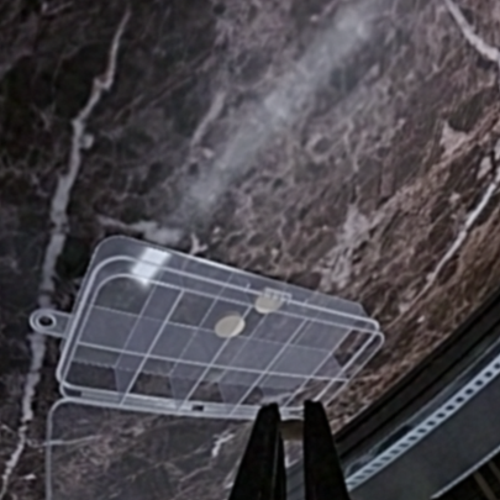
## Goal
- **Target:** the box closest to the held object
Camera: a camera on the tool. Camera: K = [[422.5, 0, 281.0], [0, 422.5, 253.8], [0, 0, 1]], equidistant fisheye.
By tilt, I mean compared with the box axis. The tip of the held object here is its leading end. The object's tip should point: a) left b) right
a
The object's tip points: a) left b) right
b
